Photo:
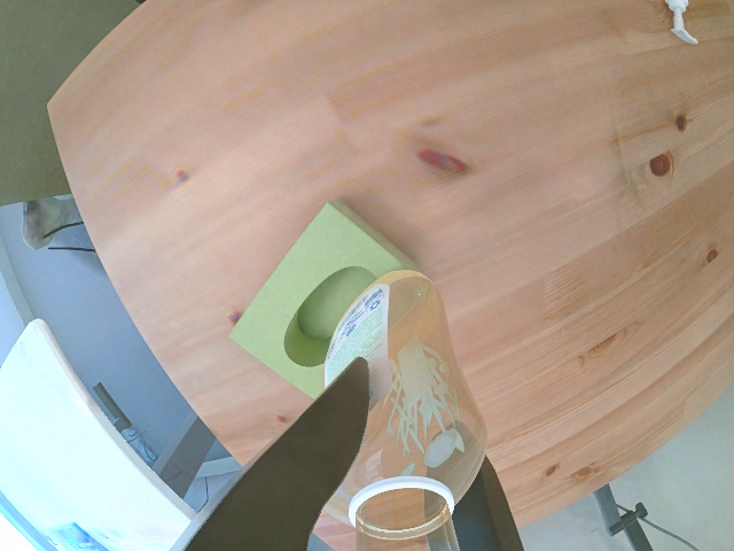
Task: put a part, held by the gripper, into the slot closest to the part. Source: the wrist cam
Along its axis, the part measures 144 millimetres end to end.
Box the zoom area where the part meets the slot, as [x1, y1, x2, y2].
[200, 121, 630, 551]
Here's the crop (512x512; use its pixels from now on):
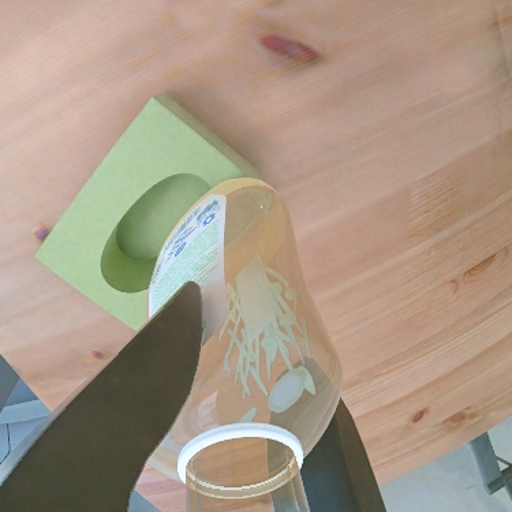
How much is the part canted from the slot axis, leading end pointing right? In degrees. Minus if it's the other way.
-2
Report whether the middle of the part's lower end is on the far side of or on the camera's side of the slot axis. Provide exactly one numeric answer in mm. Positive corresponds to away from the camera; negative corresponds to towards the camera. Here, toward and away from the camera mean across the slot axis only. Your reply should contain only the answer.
-7.0
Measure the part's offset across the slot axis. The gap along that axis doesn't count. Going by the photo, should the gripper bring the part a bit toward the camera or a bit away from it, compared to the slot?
A bit away from the camera, 7.0 mm.
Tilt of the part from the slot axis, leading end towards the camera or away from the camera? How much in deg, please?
3° away
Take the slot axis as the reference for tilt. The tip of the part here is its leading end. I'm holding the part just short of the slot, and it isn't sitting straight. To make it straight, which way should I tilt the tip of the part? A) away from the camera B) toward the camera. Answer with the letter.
B
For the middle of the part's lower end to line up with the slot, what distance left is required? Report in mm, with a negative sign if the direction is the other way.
28.3
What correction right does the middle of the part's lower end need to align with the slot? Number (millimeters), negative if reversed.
-28.3
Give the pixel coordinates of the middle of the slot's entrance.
[154, 237]
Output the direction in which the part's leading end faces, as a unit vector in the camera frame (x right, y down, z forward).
[-0.02, -0.23, 0.97]
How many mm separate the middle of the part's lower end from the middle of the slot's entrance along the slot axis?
5.4 mm
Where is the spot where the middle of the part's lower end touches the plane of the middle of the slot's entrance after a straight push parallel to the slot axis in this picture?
[212, 233]
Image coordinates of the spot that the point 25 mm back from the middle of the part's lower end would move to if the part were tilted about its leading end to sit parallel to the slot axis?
[213, 261]
